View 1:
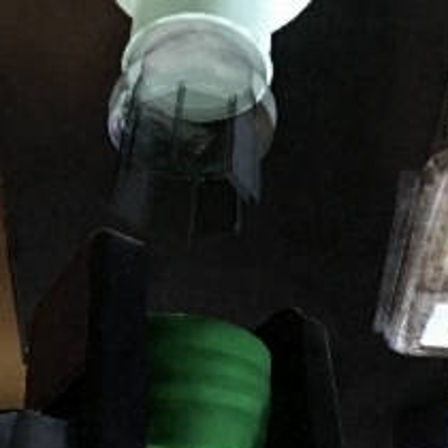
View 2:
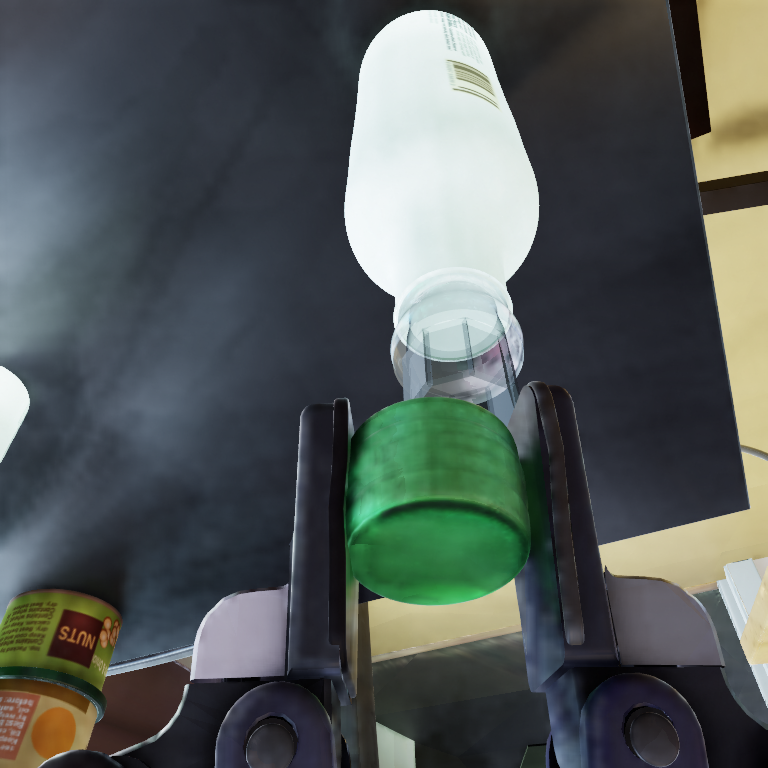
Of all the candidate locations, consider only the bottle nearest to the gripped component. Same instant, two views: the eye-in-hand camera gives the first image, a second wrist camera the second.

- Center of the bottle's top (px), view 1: [182, 204]
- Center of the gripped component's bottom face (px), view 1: [181, 347]
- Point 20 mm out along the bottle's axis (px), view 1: [169, 334]
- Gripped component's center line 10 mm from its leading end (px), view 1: [174, 415]
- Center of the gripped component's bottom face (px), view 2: [430, 456]
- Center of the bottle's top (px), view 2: [464, 414]
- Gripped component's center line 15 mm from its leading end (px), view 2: [435, 541]
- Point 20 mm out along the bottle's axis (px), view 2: [476, 508]
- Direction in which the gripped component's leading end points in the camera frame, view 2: [0.00, -0.66, 0.75]
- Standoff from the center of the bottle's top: 17 mm
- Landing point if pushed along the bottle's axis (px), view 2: [424, 379]
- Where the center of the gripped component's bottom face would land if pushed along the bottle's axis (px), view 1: [190, 247]
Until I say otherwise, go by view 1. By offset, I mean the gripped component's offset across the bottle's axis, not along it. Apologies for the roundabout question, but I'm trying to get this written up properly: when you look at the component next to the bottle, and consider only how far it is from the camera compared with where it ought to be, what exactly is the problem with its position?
It's too far from the camera
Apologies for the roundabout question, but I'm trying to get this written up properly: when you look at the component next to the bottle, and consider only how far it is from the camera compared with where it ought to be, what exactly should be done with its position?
Move it closer to the camera
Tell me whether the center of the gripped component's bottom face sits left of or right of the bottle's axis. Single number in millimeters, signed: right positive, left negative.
2
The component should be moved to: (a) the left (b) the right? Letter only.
a
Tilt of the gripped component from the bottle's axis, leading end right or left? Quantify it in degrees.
Right, 1.1°
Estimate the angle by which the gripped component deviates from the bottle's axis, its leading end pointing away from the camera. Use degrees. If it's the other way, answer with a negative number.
-2.3
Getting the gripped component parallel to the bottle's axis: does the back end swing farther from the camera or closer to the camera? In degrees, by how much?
Closer, 2.3°
